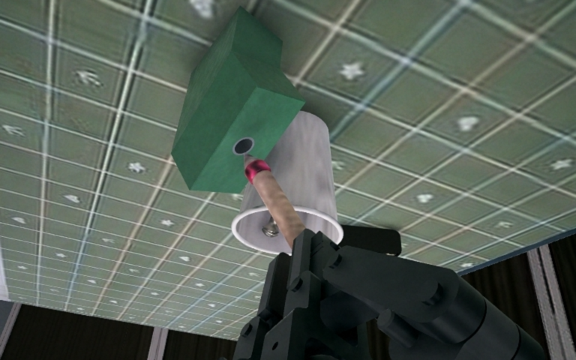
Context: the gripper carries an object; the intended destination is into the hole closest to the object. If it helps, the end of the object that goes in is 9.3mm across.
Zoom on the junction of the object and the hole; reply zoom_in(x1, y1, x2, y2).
zoom_in(200, 120, 300, 220)
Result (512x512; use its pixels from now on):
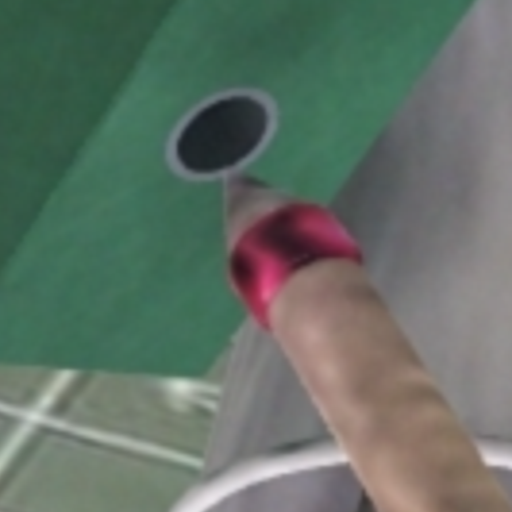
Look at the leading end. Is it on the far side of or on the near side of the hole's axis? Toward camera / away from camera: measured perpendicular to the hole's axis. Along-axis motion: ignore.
near side
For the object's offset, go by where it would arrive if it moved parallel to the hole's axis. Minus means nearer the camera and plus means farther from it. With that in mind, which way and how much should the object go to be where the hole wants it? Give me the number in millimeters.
+3.7 mm
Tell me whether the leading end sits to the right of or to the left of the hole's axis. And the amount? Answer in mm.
1.5 mm left
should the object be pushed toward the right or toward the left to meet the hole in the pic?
toward the right
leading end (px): (227, 169)
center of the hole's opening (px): (222, 135)
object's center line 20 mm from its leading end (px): (315, 309)
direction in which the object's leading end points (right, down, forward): [-0.47, -0.70, 0.53]
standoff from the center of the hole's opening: 7.0 mm
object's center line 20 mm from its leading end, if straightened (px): (316, 308)
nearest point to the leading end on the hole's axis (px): (252, 180)
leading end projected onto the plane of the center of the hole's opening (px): (198, 123)
